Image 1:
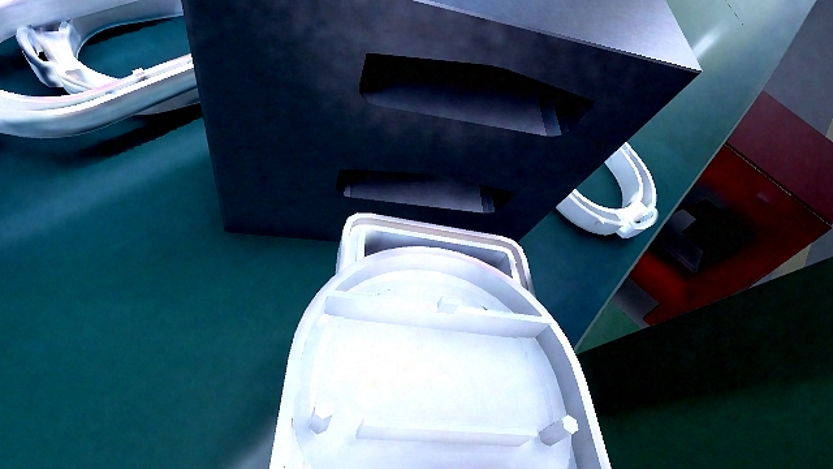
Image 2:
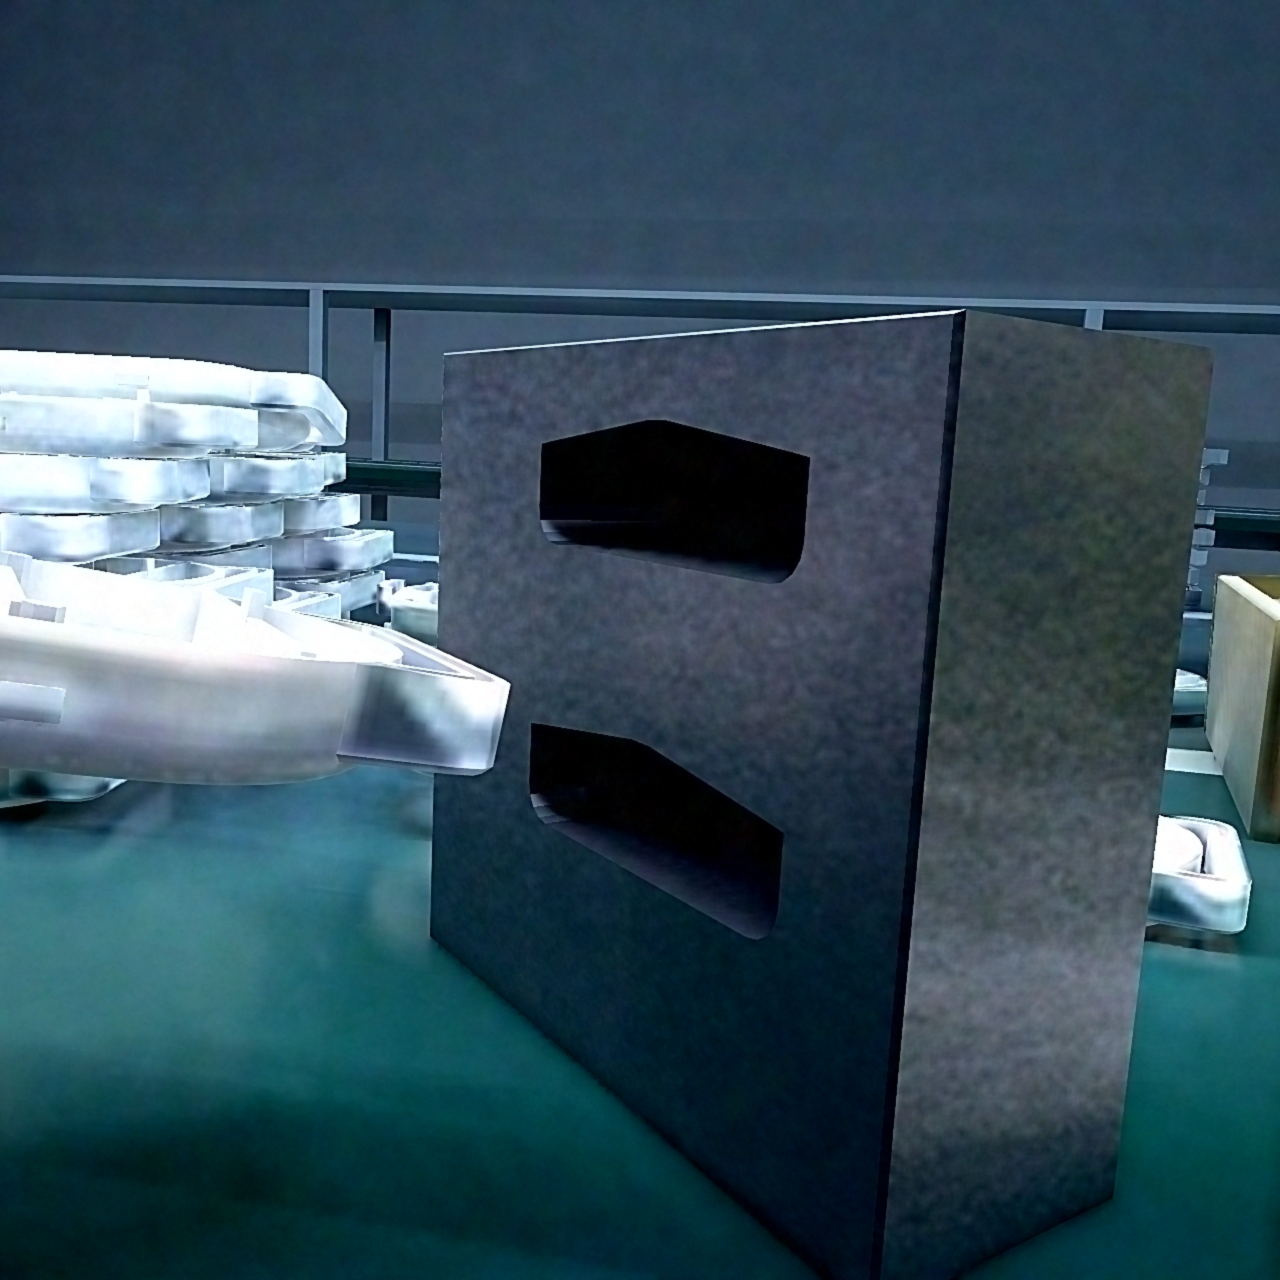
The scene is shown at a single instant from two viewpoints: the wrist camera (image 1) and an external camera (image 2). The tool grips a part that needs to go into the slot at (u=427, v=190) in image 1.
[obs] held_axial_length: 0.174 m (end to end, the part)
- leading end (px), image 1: [432, 237]
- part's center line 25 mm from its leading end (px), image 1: [437, 320]
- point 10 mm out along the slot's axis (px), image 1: [429, 216]
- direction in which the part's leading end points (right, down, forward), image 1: [-0.03, -0.76, 0.65]
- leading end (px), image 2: [439, 694]
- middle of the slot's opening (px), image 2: [636, 808]
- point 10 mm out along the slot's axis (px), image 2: [574, 818]
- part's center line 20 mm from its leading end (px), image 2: [282, 671]
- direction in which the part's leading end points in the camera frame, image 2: [0.84, 0.16, 0.51]
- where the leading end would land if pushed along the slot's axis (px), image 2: [618, 680]
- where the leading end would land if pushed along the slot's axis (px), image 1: [426, 157]
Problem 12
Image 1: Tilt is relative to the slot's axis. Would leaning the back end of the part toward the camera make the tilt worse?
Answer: Yes
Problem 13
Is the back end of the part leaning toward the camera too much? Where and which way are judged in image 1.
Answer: Yes
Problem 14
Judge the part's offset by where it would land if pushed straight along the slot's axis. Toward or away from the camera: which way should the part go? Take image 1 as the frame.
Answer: Away from the camera
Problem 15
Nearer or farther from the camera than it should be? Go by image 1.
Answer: nearer
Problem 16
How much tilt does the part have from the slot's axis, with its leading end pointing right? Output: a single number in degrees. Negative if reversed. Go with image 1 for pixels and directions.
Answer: 0.3
